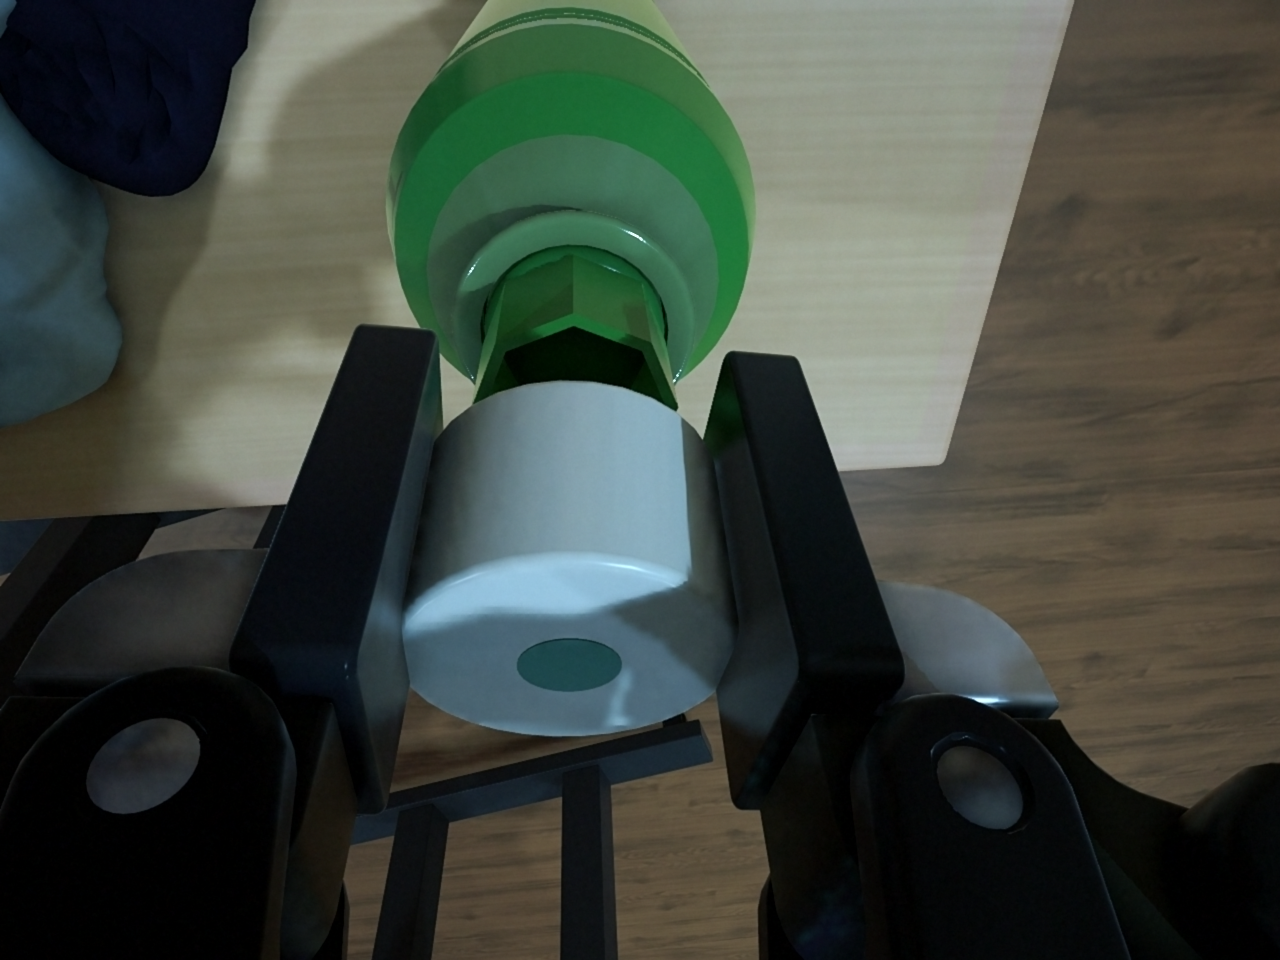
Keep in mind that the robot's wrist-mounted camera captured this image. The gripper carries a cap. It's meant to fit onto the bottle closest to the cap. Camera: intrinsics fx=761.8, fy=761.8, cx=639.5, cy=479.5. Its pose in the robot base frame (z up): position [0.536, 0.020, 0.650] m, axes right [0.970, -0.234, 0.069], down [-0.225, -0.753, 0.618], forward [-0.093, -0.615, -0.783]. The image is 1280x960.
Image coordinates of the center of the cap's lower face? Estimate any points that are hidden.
(572, 487)
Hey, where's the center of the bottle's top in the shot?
(575, 408)
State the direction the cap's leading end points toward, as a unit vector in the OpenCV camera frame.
[-0.05, -0.74, 0.67]
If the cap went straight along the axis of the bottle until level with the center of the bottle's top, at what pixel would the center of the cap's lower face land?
(572, 408)
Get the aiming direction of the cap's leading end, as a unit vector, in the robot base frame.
[0.06, 0.15, -0.99]
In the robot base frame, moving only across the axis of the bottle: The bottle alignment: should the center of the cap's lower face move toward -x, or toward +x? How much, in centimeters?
0.0 cm
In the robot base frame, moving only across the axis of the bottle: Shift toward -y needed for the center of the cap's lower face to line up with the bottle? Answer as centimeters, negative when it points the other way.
0.0
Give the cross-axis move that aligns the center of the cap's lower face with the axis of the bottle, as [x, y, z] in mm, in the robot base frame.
[0.3, -0.2, 0.0]
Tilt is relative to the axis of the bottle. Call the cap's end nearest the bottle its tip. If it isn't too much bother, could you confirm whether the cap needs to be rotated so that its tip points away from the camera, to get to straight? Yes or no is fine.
Yes
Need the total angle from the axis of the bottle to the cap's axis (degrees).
9
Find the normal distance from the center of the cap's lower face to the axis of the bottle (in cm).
0.0
